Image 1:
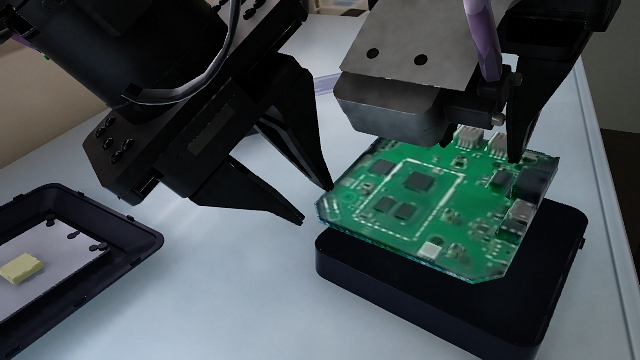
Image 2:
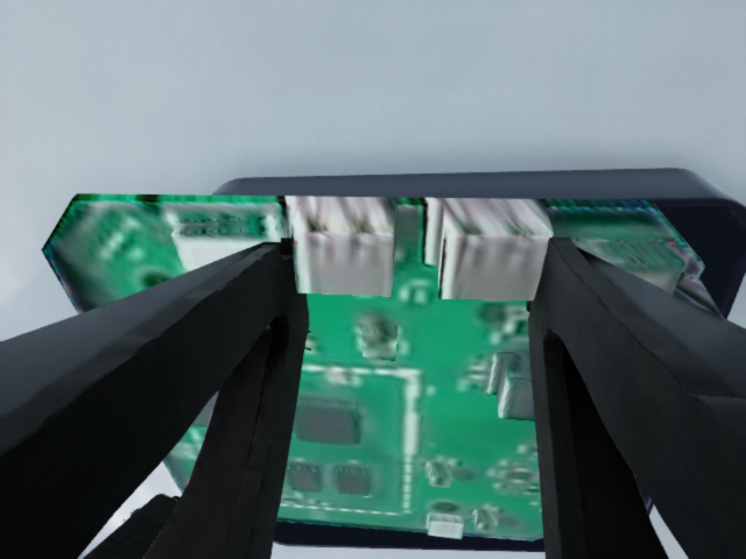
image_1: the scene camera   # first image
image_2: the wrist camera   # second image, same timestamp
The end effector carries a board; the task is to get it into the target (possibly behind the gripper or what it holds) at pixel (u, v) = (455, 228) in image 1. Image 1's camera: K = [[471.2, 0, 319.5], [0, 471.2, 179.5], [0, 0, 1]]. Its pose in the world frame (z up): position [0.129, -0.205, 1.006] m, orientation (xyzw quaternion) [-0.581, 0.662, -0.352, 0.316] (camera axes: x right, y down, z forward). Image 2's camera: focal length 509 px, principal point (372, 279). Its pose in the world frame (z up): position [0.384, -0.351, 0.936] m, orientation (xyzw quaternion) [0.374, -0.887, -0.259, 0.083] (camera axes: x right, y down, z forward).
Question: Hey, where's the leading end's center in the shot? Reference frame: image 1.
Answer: (434, 187)
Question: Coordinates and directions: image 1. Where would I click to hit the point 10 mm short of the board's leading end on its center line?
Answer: (434, 173)
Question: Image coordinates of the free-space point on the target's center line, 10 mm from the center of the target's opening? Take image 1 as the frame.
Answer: (458, 213)
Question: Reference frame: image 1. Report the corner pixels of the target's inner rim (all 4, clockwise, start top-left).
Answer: (309, 246), (408, 155), (588, 213), (533, 353)
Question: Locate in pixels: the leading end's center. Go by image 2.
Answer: (366, 411)
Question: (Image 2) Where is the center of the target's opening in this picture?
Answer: (450, 417)
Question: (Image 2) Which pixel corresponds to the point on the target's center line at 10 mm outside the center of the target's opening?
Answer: (453, 451)
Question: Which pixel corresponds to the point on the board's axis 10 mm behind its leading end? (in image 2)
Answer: (360, 454)
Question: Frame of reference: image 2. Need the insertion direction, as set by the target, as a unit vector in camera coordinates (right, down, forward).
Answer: [0.05, -0.52, 0.85]
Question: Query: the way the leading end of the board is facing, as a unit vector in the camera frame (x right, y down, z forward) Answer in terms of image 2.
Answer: [0.09, -0.64, 0.76]
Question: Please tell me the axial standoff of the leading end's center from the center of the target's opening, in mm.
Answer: 11.1 mm
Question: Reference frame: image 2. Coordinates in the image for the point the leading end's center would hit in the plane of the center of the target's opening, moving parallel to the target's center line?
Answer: (369, 375)
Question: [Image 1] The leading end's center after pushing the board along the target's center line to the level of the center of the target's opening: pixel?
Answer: (432, 204)
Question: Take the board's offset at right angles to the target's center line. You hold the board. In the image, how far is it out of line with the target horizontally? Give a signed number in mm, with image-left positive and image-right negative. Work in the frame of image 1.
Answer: +13.9 mm
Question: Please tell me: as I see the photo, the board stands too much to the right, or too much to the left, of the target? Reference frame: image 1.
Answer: Too much to the left
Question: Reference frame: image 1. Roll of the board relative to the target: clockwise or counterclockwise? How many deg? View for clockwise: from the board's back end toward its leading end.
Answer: 0°
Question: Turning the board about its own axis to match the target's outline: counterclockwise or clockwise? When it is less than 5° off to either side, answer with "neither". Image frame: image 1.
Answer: neither
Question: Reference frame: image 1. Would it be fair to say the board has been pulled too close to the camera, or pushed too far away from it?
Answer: pushed
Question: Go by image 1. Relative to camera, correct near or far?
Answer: Near
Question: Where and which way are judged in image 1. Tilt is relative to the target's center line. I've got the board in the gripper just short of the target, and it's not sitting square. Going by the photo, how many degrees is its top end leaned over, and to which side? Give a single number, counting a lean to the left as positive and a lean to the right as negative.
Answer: 6°
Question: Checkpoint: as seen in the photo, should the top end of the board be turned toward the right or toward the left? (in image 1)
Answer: right
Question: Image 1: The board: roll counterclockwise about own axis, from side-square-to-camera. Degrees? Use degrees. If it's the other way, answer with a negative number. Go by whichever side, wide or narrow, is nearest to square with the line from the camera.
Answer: -25
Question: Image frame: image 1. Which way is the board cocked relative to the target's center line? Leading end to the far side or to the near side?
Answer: Far side
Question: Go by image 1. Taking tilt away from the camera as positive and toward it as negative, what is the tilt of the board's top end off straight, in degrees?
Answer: -7°
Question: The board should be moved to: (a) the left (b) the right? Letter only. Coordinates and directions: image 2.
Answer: b
